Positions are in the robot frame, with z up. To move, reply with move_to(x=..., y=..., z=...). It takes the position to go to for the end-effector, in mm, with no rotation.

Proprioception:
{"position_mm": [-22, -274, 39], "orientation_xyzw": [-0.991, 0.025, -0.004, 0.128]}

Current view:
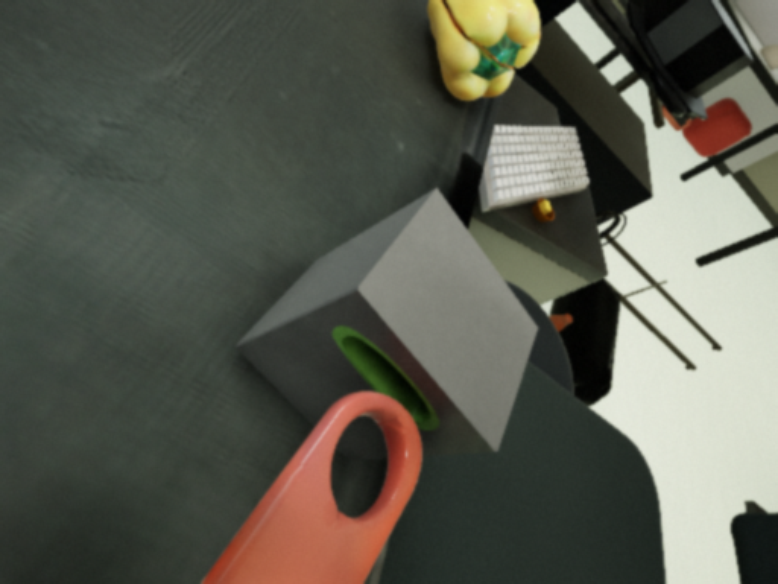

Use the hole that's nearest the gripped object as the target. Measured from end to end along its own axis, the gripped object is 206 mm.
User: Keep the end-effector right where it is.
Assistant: move_to(x=-22, y=-274, z=39)
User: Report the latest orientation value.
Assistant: [-0.991, 0.025, -0.004, 0.128]
